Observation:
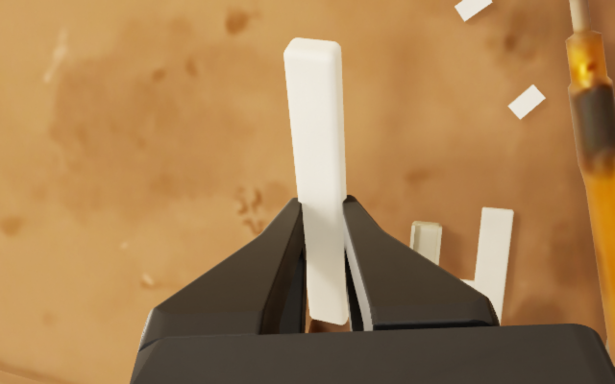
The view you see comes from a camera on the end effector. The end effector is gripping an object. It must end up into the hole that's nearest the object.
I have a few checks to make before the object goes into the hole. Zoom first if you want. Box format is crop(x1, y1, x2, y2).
crop(220, 174, 430, 384)
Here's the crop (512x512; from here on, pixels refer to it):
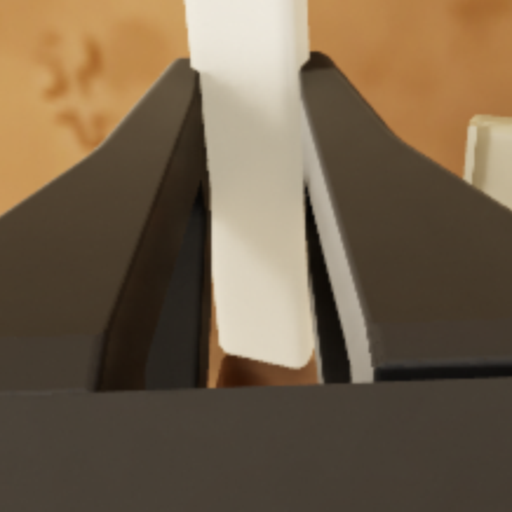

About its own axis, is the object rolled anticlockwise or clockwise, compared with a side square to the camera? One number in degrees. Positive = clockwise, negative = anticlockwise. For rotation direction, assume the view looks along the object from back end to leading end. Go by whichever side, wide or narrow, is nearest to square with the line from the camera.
19.9

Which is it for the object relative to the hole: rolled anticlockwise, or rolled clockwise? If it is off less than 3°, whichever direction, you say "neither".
clockwise

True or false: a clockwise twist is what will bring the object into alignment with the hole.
False

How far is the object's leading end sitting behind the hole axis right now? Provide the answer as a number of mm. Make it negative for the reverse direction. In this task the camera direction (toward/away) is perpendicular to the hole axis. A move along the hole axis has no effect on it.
-3.4

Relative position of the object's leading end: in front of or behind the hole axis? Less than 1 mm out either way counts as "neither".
in front

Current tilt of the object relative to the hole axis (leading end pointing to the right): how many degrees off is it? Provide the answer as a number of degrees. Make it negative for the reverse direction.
1.3

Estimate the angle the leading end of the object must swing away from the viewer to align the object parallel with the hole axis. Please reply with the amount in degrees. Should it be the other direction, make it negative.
0.7

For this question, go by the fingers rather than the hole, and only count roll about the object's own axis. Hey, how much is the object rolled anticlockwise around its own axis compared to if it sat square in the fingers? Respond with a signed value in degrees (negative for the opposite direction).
-18.1
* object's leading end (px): (269, 343)
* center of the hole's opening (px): (269, 384)
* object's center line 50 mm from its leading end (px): (249, 44)
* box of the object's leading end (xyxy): [221, 314, 318, 374]
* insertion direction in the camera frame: [0.04, 0.74, 0.67]
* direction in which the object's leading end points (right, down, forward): [0.07, 0.75, 0.66]

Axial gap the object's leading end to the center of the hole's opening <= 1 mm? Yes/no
no
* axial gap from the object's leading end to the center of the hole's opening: 13.2 mm
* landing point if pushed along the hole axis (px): (271, 406)
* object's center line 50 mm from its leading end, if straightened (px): (260, 47)
